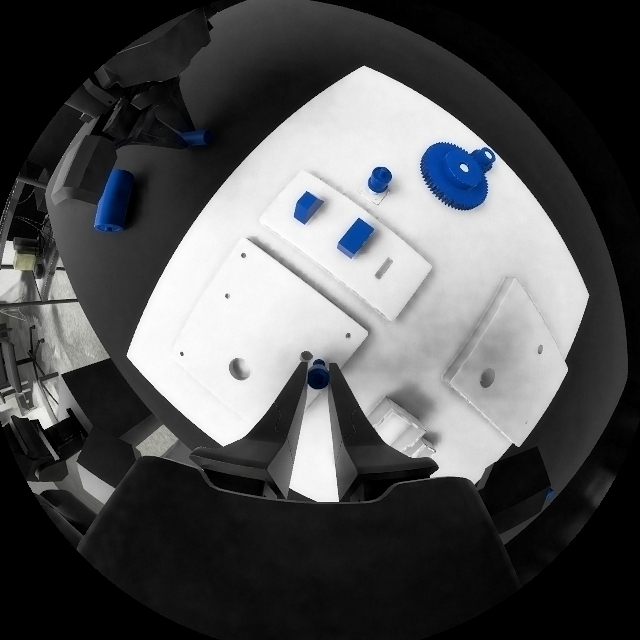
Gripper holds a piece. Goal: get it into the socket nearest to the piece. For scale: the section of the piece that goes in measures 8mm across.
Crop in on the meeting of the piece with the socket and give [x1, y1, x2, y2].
[260, 310, 360, 410]
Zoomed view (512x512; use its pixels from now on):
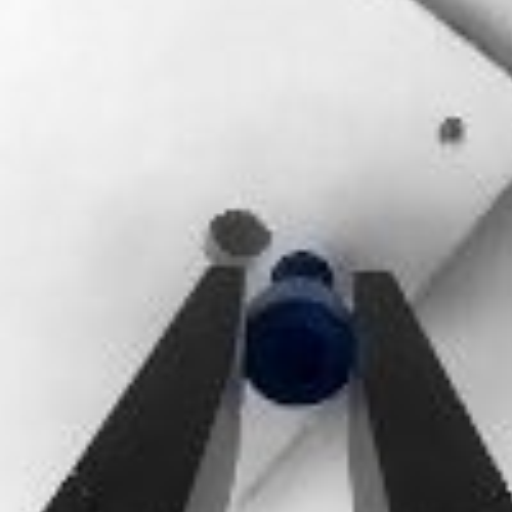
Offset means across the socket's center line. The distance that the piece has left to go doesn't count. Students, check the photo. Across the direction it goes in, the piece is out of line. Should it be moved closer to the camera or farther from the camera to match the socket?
Closer
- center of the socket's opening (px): (237, 243)
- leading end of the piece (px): (302, 279)
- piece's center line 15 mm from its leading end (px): (299, 316)
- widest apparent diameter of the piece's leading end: 63 px
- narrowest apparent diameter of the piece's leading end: 59 px
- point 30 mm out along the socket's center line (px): (215, 316)
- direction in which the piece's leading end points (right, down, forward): [0.01, -0.10, 1.00]
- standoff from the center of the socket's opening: 4.4 mm
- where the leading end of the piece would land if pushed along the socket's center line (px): (302, 270)
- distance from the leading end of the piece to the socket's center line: 9.3 mm
